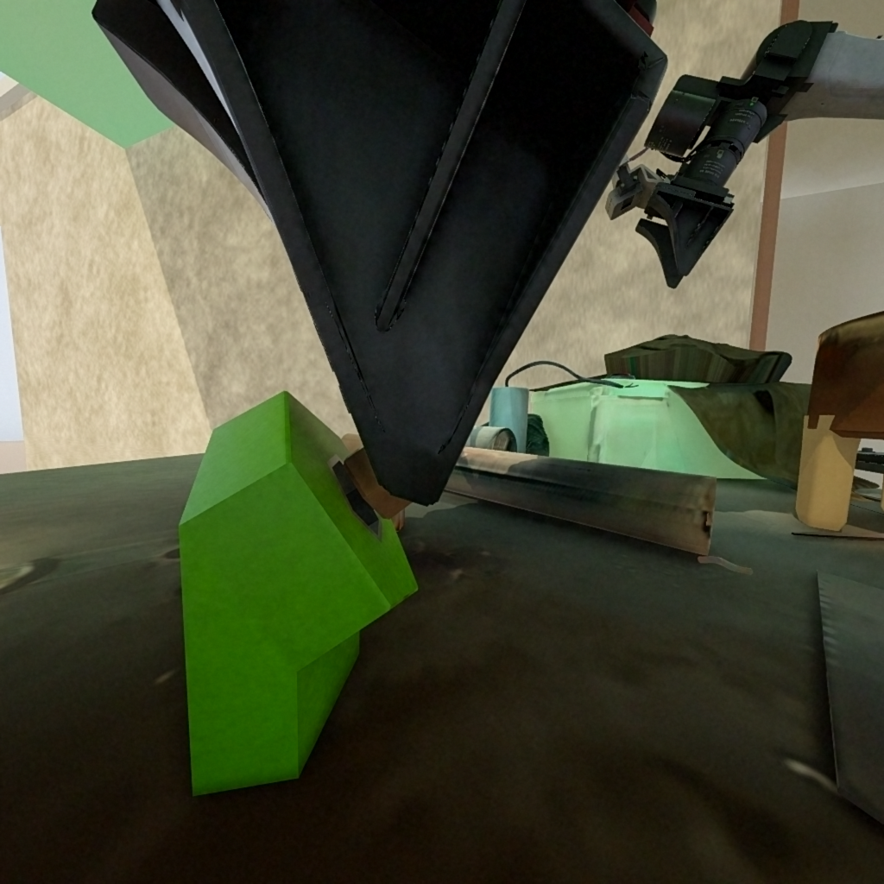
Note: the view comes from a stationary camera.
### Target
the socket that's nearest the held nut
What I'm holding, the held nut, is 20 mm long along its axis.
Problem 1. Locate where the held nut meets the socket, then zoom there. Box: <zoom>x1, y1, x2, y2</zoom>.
<zoom>260, 410, 410, 560</zoom>
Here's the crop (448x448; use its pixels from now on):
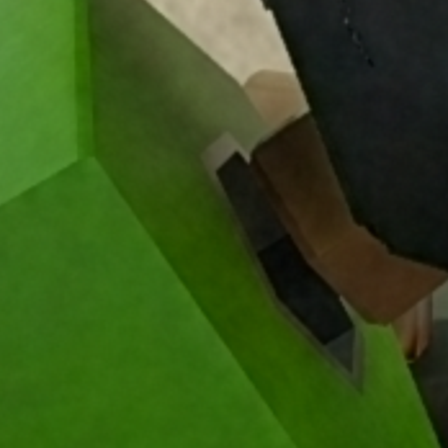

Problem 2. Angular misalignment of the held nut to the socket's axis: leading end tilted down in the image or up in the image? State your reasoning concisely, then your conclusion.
Leading end at (310, 234)
10 mm back along its center line: (414, 160)
If it were straight, that would be at (419, 168)
The difference has a component of 9.3 px up in the image
At about 12.43 px/mm, that's 9.3 / 12.43 = 0.7 mm
Its rear end leans asin(0.7 / 10) = 4° that way, so its leading end points down in the image
Answer: Down

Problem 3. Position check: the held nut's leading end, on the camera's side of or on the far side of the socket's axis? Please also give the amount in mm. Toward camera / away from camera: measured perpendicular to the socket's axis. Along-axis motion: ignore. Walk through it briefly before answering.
Leading end at (310, 234), socket at (291, 256)
Gap along the axis ≈ 2.5 mm
Pushed straight in, it lands at (282, 251)
Its miss has a component of 4.9 px towards the camera
Scale that way ≈ 2.79 px/mm
Offset = 4.9 / 2.79 = 1.8 mm
Answer: Camera's side, 1.8 mm

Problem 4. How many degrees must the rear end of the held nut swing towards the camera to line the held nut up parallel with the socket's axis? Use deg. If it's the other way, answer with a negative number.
+2
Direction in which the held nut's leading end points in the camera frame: [-0.80, 0.58, -0.14]
